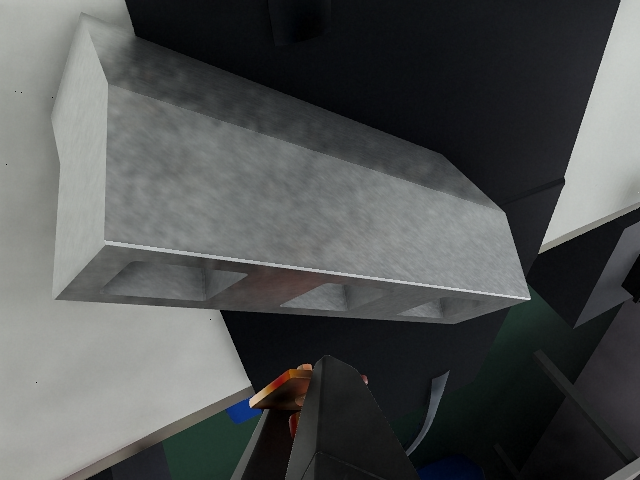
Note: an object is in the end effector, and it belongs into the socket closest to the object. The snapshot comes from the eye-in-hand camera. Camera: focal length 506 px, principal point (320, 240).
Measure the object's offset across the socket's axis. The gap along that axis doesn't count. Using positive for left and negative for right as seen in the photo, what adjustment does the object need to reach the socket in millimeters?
-11.5 mm

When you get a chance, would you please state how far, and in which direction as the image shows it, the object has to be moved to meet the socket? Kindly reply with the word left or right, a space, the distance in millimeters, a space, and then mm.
right 11.5 mm

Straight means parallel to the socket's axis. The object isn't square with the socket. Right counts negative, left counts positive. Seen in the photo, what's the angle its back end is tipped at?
-4°

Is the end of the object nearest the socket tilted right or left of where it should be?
left

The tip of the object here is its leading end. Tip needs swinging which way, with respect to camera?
Toward the camera.

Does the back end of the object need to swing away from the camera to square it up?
Yes
